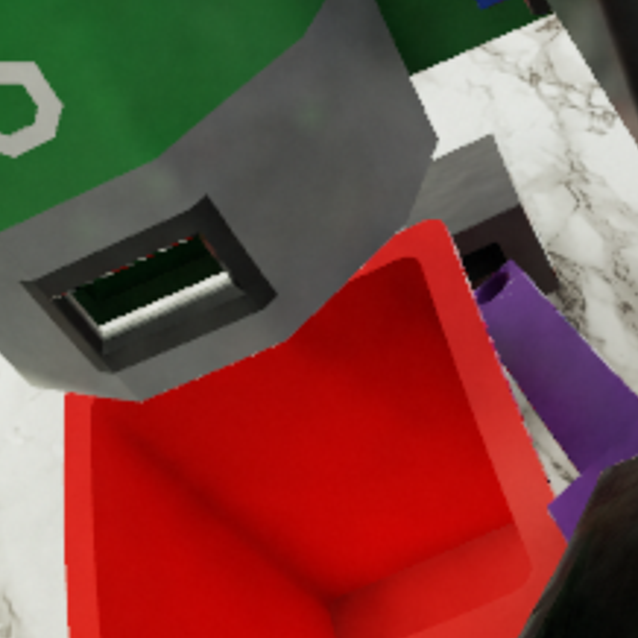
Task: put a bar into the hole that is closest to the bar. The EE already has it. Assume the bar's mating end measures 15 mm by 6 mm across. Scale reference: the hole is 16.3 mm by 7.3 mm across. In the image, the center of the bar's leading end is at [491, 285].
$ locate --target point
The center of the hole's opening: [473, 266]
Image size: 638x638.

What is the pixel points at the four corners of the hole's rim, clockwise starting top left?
[436, 268], [496, 240], [509, 265], [449, 292]
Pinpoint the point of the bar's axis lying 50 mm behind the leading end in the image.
[557, 368]
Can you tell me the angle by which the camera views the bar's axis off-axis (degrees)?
23 degrees
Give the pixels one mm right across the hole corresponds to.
4.1
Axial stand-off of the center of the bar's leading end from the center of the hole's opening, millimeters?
19 mm
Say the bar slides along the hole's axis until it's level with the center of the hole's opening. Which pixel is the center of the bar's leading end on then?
[481, 252]
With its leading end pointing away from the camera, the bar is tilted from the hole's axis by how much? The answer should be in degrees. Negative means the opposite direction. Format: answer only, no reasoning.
5
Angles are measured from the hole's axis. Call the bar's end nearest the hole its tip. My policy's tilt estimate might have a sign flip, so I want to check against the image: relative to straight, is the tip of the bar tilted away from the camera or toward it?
The tip is tilted away from the camera.
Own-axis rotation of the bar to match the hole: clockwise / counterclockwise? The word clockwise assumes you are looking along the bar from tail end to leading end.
Clockwise
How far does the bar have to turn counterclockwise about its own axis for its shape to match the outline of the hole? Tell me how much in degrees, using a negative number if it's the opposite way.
-15
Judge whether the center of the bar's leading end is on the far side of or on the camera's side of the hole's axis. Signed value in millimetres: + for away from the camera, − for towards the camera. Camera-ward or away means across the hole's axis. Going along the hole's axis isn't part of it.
-3
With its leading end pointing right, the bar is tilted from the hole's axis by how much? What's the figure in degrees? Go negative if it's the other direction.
-8
